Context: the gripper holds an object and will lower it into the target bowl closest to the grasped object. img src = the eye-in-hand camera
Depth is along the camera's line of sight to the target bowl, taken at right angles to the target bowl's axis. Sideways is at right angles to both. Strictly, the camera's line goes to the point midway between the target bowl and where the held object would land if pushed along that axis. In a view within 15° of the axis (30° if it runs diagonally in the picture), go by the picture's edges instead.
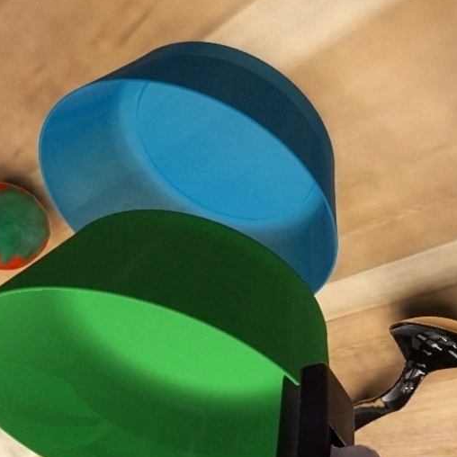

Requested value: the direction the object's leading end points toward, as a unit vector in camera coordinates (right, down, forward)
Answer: [0.17, -0.74, 0.65]

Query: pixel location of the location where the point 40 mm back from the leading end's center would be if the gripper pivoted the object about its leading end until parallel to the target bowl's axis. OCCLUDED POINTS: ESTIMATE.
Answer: [154, 410]

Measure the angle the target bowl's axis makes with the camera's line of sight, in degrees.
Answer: 50°

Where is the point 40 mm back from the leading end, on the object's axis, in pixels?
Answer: [157, 405]

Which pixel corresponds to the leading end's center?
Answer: [197, 314]

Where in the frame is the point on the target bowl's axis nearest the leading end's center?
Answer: [150, 294]

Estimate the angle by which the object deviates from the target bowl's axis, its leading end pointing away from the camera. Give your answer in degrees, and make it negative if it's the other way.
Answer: 6

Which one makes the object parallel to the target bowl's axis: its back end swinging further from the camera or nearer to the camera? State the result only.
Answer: Further

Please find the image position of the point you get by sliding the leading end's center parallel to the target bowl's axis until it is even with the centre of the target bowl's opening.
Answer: [231, 239]

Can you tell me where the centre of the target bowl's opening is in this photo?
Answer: [190, 219]

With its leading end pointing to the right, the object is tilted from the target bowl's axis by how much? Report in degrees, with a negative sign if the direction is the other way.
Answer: 0

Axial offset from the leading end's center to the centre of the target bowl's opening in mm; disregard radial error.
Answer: 39.1 mm

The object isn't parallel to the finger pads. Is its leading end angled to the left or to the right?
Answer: Right
